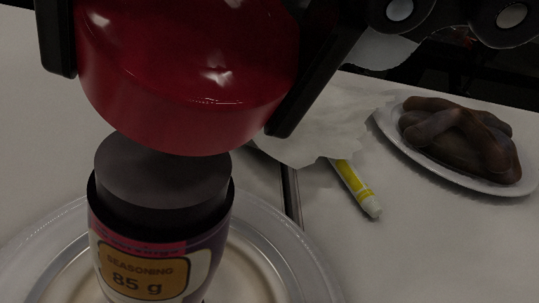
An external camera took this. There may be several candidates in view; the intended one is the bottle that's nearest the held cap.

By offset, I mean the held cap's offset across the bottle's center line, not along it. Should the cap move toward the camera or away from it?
away

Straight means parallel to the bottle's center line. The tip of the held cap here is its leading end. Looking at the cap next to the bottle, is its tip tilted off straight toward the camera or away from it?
Its tip is tilted off away from the camera.

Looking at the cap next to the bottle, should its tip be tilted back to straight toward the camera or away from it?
Its tip should be tilted back toward the camera.

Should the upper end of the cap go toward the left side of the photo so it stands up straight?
Yes

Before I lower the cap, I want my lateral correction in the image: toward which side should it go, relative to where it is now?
The left.
